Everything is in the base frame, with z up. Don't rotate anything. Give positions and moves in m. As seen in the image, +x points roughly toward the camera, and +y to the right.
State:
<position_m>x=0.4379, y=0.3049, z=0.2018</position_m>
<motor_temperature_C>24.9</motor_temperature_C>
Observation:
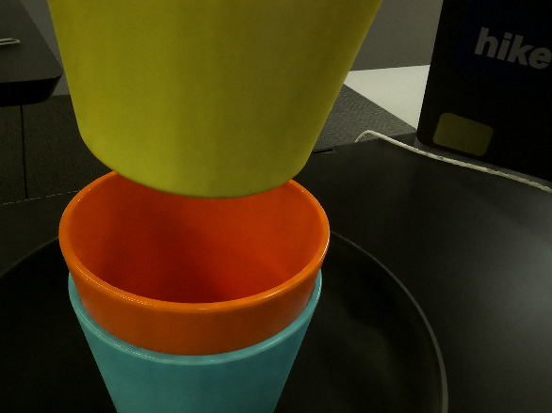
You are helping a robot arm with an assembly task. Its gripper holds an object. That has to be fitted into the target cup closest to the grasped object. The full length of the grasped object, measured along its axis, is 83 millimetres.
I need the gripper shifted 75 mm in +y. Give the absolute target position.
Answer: x=0.4379, y=0.3799, z=0.2018
